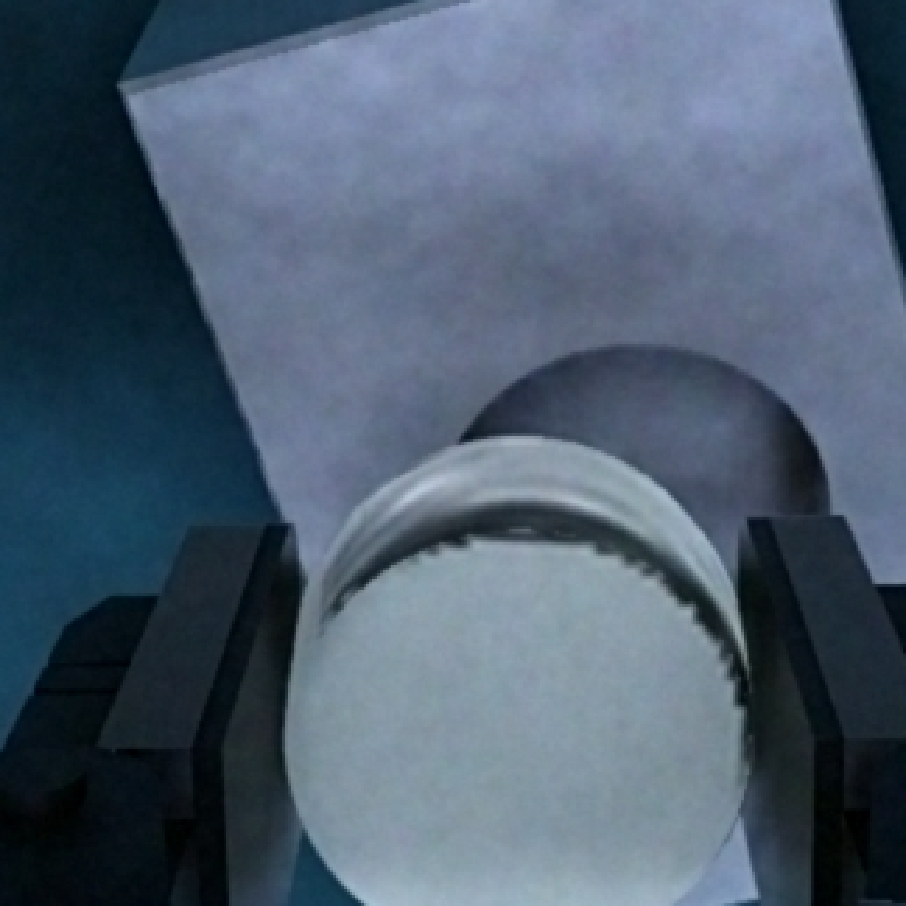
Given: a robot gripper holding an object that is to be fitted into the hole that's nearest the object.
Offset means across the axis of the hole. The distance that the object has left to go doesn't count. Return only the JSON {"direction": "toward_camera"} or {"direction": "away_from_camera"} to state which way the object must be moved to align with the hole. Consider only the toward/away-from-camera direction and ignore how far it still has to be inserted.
{"direction": "away_from_camera"}
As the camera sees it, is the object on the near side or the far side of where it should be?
the near side
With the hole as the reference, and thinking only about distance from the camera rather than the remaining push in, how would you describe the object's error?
Closer to the camera than the target
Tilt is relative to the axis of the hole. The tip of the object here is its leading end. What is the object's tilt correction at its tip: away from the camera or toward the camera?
The tip needs 9.7° toward the camera.
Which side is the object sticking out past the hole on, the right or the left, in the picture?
left
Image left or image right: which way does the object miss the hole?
Image left
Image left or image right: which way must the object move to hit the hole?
Image right
